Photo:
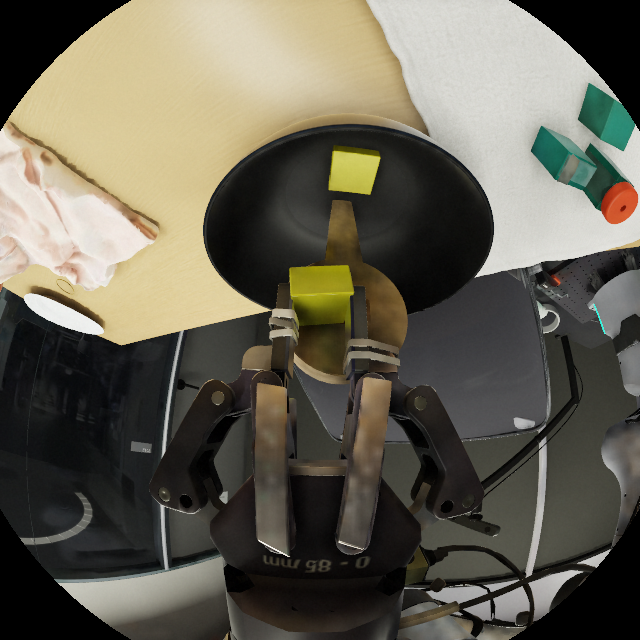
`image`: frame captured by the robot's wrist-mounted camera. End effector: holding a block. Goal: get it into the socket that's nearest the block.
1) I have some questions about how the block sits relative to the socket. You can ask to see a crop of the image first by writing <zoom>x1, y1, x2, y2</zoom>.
<zoom>240, 200, 450, 410</zoom>
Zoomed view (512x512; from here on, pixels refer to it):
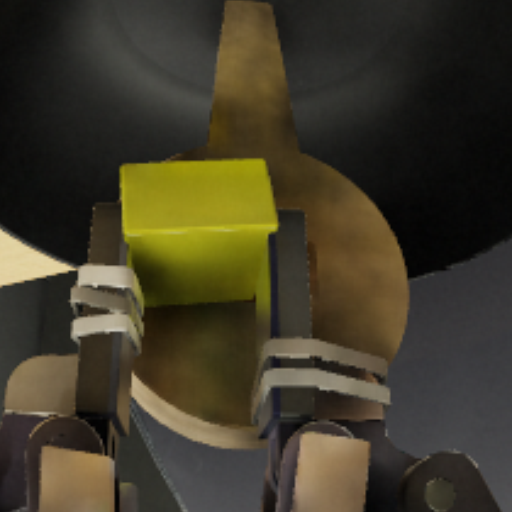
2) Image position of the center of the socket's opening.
[257, 269]
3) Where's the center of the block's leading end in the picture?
[187, 273]
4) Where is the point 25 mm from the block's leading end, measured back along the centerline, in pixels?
[196, 207]
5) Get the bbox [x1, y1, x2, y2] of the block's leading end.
[124, 239, 253, 309]
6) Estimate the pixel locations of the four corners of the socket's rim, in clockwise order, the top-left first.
[197, 234], [315, 242], [319, 305], [195, 299]
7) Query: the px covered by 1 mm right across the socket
4.5
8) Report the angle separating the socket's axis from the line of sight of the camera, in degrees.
28°
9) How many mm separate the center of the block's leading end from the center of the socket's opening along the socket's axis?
2 mm
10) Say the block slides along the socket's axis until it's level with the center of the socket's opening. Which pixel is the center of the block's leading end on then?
[187, 277]
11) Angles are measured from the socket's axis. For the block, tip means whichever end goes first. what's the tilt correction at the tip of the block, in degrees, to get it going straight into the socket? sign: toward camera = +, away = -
-2°
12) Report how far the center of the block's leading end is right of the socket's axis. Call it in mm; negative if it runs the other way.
-15
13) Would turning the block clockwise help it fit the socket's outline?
Yes.
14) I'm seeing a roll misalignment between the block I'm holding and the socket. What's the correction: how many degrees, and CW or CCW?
7° CW
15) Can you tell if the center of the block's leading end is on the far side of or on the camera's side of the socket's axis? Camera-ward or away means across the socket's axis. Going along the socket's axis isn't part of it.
Camera's side
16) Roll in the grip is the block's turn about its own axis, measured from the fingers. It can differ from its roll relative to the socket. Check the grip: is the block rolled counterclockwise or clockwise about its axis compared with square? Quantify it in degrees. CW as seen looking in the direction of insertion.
Counterclockwise, 7°
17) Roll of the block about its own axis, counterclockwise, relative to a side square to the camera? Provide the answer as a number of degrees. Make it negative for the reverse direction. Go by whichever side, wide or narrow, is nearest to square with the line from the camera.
12
